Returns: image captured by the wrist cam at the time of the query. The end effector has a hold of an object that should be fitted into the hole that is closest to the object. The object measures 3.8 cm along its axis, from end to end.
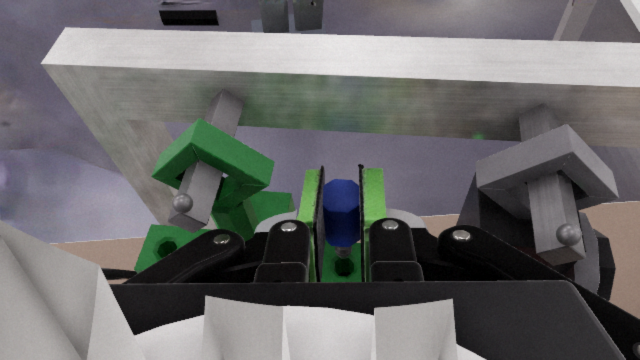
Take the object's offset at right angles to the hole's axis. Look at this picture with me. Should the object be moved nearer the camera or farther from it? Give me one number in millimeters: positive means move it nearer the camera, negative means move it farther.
-2.8 mm
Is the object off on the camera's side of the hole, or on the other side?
the camera's side
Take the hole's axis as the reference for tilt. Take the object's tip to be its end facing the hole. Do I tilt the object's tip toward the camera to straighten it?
No.
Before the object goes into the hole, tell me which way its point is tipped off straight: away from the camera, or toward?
Toward
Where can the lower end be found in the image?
x=343, y=255
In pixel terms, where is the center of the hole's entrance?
x=343, y=265
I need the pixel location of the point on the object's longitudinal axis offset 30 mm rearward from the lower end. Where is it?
x=341, y=209
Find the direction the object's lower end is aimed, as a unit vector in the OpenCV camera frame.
[0.06, 0.68, 0.73]
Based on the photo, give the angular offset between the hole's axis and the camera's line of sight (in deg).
24°
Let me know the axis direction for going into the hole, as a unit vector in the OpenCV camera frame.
[0.07, 0.56, 0.82]
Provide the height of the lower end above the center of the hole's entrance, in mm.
16.4 mm
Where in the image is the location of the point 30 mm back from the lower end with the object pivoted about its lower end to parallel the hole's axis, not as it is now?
x=340, y=219
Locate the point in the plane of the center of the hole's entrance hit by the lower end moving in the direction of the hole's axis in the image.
x=344, y=271
